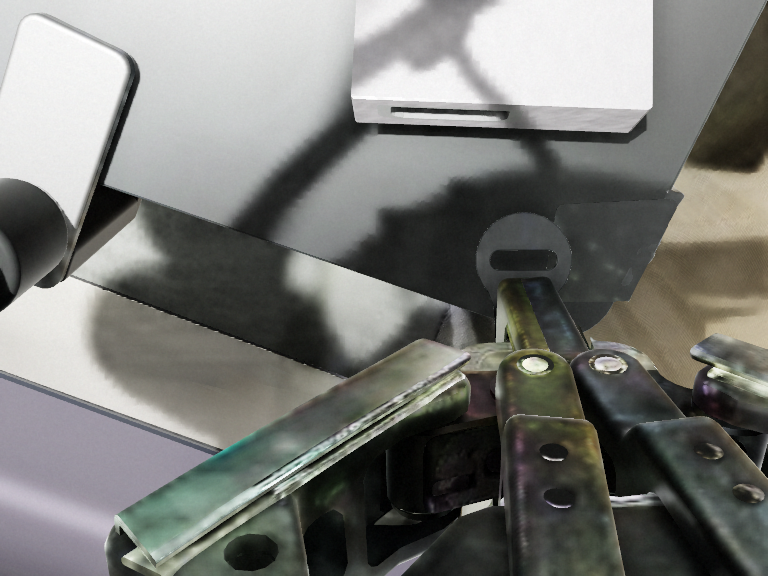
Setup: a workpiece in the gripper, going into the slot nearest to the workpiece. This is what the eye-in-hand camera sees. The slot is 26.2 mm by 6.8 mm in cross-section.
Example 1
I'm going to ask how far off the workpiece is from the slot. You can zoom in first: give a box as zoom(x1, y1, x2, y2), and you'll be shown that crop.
zoom(290, 0, 760, 470)
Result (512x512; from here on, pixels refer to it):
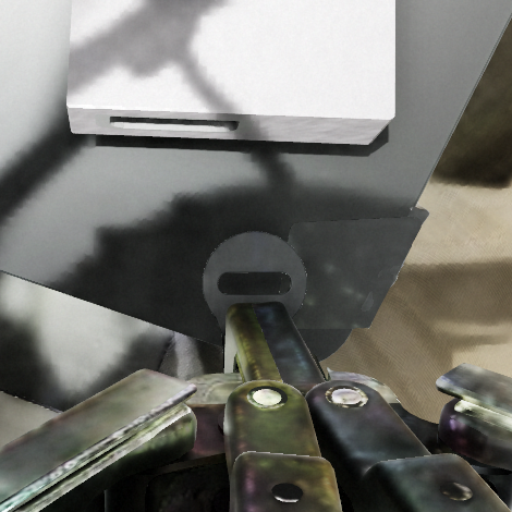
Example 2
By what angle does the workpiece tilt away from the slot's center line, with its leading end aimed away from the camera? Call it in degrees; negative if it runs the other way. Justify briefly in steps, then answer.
If it were straight, the workpiece would be seen about 77° from end-on
It's seen about 85° from end-on
Its tail end leans 85 - 77 = 8° farther from the camera, so its leading end points closer to the camera
Answer: -8
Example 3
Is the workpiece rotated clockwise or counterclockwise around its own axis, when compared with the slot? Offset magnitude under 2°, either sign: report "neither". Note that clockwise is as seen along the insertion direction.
Counterclockwise
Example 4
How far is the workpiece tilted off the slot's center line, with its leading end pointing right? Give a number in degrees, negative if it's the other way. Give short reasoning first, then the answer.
Leading end at (254, 231)
10 mm back along its center line: (254, 279)
If it were straight, that would be at (252, 279)
The difference has a component of 1.6 px right
At about 4.97 px/mm, that's 1.6 / 4.97 = 0.3 mm
Its tail end leans asin(0.3 / 10) = 2° that way, so its leading end points left
Answer: -2
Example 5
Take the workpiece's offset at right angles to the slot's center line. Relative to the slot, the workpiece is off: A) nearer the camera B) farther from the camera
B
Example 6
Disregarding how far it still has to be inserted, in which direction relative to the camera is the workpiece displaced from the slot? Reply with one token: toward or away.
away
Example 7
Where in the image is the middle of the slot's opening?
(173, 124)
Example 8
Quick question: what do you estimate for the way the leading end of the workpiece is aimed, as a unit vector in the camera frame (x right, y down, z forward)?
[0.00, -1.00, 0.00]
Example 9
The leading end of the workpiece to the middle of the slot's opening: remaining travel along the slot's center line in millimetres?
20.8 mm
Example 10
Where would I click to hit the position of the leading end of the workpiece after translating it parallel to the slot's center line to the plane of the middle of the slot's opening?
(256, 133)
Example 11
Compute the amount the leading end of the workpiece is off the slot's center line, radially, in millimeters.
17.7
